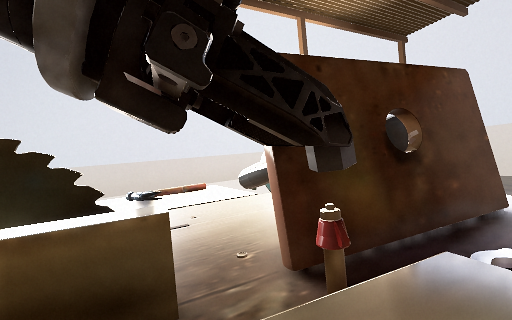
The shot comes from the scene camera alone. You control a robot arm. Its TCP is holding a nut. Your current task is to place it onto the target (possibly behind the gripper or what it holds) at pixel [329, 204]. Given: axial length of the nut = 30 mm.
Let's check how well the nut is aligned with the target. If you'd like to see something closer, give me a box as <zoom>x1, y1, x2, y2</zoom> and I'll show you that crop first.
<zoom>270, 120, 370, 220</zoom>
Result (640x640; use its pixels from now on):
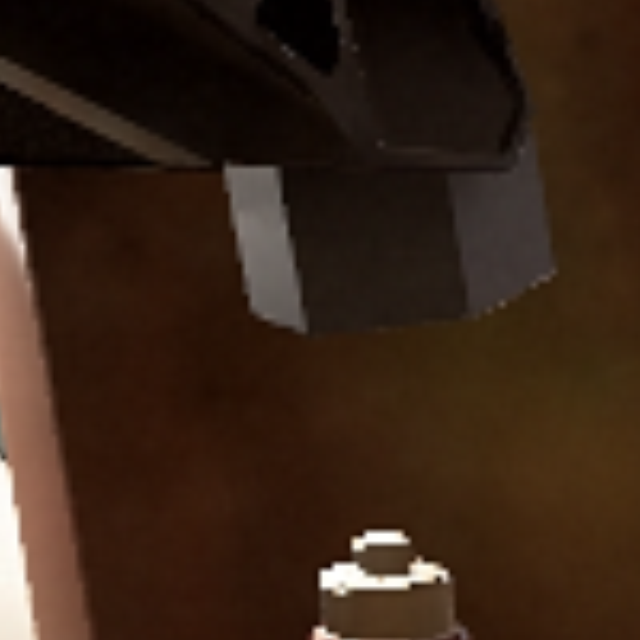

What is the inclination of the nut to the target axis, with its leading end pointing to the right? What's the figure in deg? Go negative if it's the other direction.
5

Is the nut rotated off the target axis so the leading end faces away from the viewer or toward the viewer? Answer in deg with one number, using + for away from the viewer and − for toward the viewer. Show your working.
If it were straight, the nut would be seen about 86° from end-on
It's seen about 77° from end-on
Its upper end leans 86 - 77 = 9° toward the viewer, so its leading end points away from the viewer
=> 9

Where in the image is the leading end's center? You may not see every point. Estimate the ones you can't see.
(398, 296)

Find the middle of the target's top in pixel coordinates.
(380, 538)

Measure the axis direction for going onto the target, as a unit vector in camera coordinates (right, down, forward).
[0.09, 1.00, 0.01]

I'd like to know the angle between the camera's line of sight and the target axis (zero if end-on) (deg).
78 deg

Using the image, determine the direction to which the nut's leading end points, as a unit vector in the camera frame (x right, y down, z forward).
[0.21, 0.96, 0.15]

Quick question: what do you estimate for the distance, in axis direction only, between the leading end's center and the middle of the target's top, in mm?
20.9 mm

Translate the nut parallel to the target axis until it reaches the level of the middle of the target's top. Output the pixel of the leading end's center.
(420, 540)

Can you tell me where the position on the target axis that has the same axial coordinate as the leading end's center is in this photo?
(359, 298)
